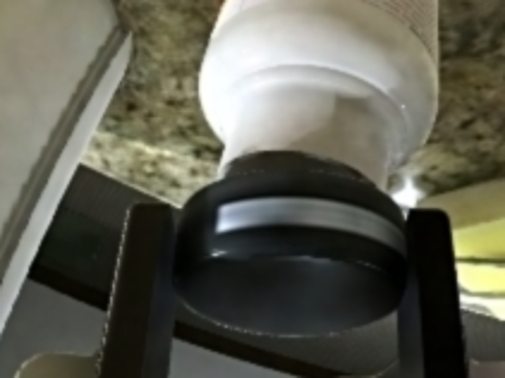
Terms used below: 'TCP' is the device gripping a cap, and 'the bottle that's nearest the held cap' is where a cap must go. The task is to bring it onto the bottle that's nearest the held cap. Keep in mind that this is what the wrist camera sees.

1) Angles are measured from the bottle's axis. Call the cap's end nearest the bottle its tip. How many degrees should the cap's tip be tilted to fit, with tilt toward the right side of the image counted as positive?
8°
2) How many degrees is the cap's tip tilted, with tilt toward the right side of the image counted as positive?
-8°
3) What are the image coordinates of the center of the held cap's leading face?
(292, 229)
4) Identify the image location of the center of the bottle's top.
(298, 200)
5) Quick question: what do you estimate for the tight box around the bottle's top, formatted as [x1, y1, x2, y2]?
[215, 150, 384, 241]
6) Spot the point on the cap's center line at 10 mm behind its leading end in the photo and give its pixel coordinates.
(291, 279)
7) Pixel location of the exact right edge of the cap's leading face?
(402, 233)
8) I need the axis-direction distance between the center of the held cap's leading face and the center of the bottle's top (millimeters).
6 mm
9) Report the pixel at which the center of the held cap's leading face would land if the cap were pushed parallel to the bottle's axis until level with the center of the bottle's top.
(297, 199)
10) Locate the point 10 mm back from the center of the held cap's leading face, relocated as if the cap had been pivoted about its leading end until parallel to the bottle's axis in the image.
(283, 278)
